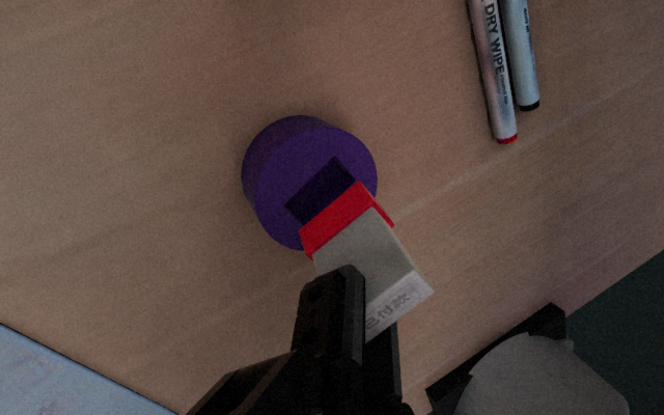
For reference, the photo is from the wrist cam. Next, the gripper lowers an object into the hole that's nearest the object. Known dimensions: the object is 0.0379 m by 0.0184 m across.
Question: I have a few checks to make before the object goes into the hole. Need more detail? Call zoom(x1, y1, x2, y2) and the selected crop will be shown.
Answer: zoom(200, 70, 480, 350)
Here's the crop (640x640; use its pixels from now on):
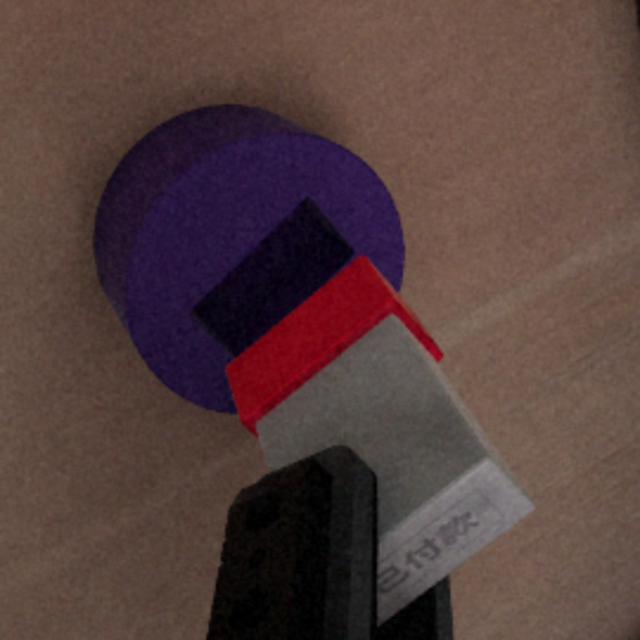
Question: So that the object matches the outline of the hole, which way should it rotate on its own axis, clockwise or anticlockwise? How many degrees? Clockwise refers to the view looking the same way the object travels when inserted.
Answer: Clockwise, 1°
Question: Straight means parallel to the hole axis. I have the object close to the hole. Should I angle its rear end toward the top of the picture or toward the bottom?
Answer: Top
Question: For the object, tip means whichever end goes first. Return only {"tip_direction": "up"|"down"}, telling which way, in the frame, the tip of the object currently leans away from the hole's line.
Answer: {"tip_direction": "up"}
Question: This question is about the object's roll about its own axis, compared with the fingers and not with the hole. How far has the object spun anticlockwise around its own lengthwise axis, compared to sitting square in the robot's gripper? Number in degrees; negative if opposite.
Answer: 1
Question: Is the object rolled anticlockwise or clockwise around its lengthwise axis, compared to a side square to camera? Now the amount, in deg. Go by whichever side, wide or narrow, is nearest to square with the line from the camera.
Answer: Anticlockwise, 16°
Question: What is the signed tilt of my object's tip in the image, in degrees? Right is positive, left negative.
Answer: 10°
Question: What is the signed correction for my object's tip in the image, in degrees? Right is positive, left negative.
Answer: -10°
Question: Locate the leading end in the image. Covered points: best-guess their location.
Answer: (317, 336)
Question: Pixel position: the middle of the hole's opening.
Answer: (273, 282)
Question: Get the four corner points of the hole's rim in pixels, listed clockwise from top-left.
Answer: (187, 313), (308, 195), (356, 252), (241, 364)
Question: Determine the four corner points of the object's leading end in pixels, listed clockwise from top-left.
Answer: (222, 366), (362, 251), (410, 307), (276, 415)
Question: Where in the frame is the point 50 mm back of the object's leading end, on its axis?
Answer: (390, 485)
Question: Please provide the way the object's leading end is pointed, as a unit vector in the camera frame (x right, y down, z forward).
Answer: [-0.22, -0.47, 0.85]
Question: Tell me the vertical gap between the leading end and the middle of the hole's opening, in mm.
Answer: 35 mm
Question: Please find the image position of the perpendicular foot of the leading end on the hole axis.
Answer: (333, 337)
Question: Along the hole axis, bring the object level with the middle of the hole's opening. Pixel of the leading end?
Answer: (260, 281)
